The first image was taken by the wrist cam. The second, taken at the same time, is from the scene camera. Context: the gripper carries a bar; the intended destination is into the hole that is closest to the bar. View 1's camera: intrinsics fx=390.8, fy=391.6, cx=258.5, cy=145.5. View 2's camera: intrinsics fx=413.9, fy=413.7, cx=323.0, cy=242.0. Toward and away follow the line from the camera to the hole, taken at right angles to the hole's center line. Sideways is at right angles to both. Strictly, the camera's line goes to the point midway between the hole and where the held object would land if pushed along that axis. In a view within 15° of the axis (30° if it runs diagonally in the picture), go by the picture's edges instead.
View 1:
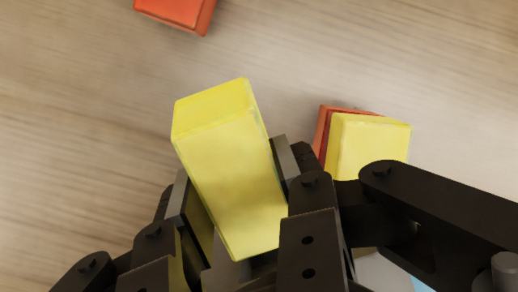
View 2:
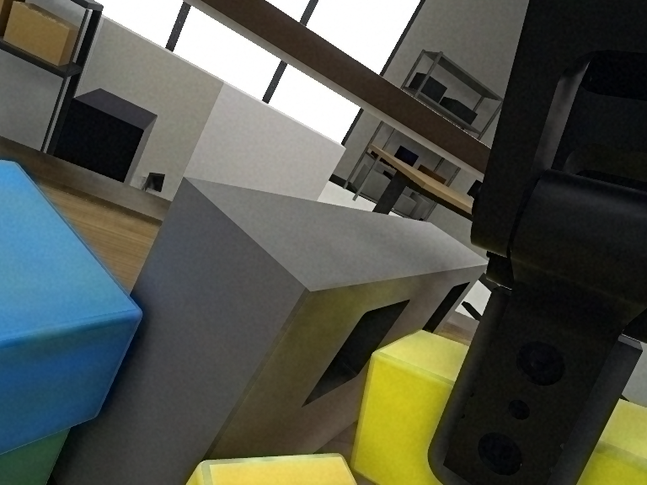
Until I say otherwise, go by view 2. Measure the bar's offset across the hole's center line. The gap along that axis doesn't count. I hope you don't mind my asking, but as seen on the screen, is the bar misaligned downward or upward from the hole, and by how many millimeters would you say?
Downward, 3.3 mm
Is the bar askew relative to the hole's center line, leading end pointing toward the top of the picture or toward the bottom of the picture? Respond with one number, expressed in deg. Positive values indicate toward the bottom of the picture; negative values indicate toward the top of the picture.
19
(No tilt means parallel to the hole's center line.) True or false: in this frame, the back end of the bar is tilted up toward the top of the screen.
True
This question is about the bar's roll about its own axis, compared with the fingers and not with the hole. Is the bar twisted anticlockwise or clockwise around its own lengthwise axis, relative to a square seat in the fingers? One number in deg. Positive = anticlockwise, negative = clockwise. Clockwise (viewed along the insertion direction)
1
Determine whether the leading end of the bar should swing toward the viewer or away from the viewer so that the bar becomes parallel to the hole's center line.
Toward
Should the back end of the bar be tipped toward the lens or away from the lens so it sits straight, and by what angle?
Away from the lens, 13°
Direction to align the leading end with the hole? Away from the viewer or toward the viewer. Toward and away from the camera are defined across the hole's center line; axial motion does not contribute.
Toward
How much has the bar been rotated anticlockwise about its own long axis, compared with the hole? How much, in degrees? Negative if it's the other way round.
2
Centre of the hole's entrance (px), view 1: (275,254)
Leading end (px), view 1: (263,227)
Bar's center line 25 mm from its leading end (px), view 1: (244,183)
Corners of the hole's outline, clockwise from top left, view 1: (243,250), (306,229), (313,260), (238,284)
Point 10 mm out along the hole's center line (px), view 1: (266,233)
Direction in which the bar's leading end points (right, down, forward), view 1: [0.30, 0.80, 0.52]
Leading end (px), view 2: (385,390)
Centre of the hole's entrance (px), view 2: (360,349)
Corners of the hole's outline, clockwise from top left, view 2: (364,312), (411,298), (357,376), (300,408)
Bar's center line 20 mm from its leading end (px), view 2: (463,426)
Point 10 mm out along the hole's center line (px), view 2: (389,376)
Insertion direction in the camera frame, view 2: [-0.70, -0.57, 0.44]
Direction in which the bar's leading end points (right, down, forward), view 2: [-0.81, -0.21, 0.55]
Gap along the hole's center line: 11.2 mm
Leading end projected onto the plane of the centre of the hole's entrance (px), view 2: (353,360)
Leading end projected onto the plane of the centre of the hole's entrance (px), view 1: (272,251)
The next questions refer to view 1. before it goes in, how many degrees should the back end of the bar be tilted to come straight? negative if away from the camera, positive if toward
-22°
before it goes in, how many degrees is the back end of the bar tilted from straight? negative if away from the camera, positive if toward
+22°
